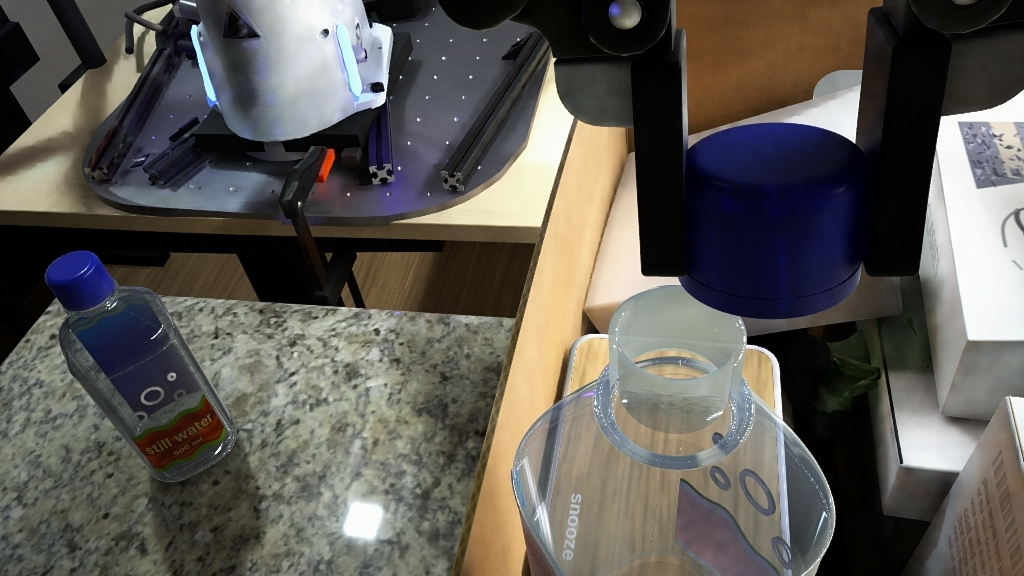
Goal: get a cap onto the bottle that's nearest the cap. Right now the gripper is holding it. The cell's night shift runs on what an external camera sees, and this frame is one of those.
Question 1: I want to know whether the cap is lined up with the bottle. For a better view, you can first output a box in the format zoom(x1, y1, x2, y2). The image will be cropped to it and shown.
zoom(564, 20, 1024, 480)
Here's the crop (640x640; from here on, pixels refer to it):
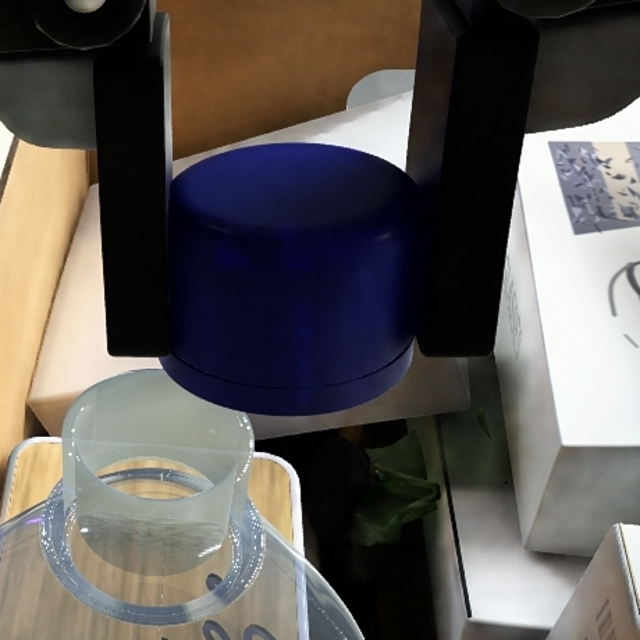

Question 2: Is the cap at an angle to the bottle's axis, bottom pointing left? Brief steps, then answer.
Bottom at (280, 346)
20 mm back along its center line: (286, 201)
If it were straight, that would be at (302, 218)
The difference has a component of 16.5 px left
At about 9.16 px/mm, that's 16.5 / 9.16 = 1.8 mm
Its upper end leans asin(1.8 / 20) = 5° that way, so its bottom points right
So: no

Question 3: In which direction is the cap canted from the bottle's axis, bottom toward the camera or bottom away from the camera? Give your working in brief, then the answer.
Bottom at (280, 346)
20 mm back along its center line: (286, 201)
If it were straight, that would be at (302, 218)
The difference has a component of 19.3 px away from the camera
At about 5.25 px/mm, that's 19.3 / 5.25 = 3.7 mm
Its upper end leans asin(3.7 / 20) = 11° that way, so its bottom points toward the camera
So: toward

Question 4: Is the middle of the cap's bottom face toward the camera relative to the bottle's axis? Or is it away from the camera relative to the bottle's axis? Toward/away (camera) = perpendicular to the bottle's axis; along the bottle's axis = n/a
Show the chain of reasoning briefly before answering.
Bottom at (280, 346), bottle at (156, 435)
Gap along the axis ≈ 12.5 mm
Pushed straight on, it lands at (268, 413)
Its miss has a component of 35.3 px away from the camera
Scale that way ≈ 5.5 px/mm
Offset = 35.3 / 5.5 = 6.4 mm
So: away

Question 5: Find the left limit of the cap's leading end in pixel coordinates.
(157, 342)

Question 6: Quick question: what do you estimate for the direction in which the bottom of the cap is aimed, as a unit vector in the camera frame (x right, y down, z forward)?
[0.14, 0.83, 0.54]

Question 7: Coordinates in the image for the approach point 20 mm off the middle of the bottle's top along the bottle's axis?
(164, 325)
